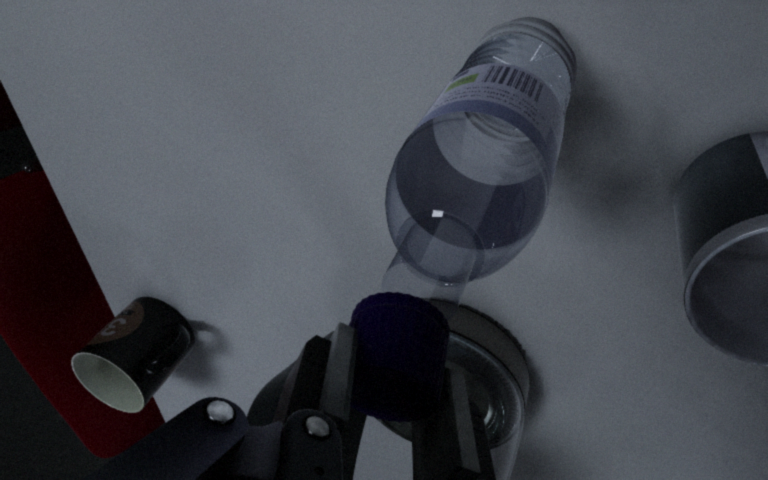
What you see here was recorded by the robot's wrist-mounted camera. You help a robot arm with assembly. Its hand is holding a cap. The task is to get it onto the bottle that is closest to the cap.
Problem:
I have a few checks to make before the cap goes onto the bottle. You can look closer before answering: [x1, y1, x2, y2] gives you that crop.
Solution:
[240, 140, 580, 480]
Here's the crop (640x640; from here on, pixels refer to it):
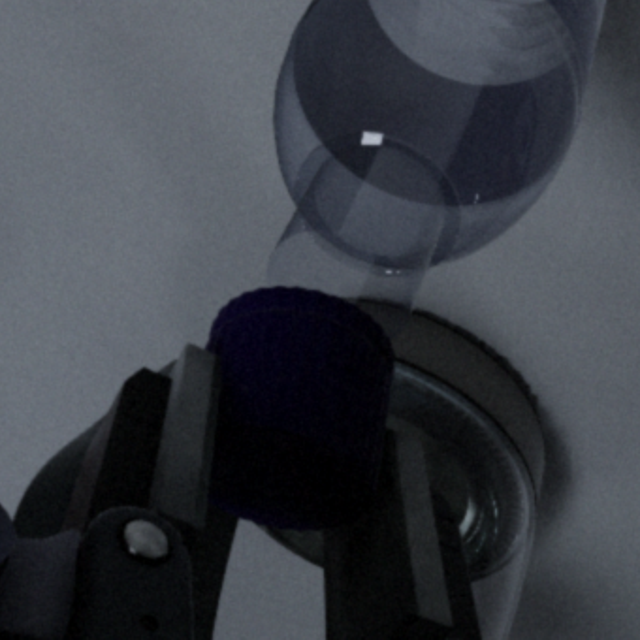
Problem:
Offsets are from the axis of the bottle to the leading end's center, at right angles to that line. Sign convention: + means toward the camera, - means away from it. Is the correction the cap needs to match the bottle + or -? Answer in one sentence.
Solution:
The correction is +.
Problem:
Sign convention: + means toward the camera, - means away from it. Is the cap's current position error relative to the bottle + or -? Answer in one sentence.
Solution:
The error is -.
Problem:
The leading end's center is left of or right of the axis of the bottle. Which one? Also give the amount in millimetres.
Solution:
1.4 mm left
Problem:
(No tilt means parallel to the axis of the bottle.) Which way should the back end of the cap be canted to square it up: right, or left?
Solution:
It should be canted left.
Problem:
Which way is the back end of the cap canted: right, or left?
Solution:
It's canted right.
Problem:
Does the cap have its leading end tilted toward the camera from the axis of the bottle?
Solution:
Yes
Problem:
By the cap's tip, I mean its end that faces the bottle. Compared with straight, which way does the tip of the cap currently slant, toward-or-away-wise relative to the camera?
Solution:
Toward the camera
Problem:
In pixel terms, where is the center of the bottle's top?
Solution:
[374, 209]
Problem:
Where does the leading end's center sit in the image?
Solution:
[303, 344]
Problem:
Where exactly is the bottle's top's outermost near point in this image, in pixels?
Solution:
[405, 145]
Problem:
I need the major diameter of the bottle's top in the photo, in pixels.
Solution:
173
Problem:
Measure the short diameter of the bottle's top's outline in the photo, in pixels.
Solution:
134
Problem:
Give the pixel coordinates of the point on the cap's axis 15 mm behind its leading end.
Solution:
[285, 423]
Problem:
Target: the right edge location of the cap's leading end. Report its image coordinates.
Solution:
[391, 371]
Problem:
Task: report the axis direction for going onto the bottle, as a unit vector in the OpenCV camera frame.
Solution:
[0.34, -0.56, 0.76]
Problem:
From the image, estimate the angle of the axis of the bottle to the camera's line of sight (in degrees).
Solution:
39
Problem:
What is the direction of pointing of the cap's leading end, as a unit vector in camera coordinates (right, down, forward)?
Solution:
[0.20, -0.70, 0.69]
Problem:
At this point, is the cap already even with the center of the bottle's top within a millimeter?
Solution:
No
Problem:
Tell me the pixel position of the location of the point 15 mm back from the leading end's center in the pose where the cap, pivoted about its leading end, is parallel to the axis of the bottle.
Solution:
[271, 411]
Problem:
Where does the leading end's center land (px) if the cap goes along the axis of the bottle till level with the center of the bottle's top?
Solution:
[357, 228]
